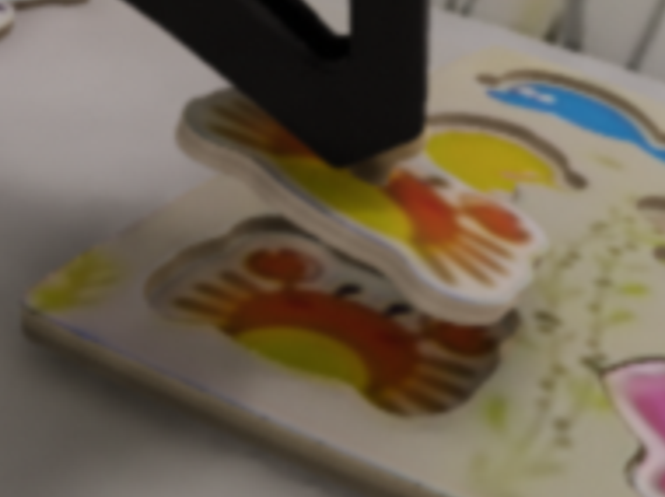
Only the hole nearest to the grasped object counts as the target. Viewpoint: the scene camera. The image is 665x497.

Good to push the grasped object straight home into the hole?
Not yet. Swing the grasped object's top 15 deg left, pivoting on its lower end. Move the grasped object 1.8 mm left. Then slide it straight in.
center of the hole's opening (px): (337, 299)
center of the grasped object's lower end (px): (367, 195)
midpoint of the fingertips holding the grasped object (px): (384, 137)
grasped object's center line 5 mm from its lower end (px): (380, 168)
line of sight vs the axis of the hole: 60 deg
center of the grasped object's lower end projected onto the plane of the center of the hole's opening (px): (347, 302)
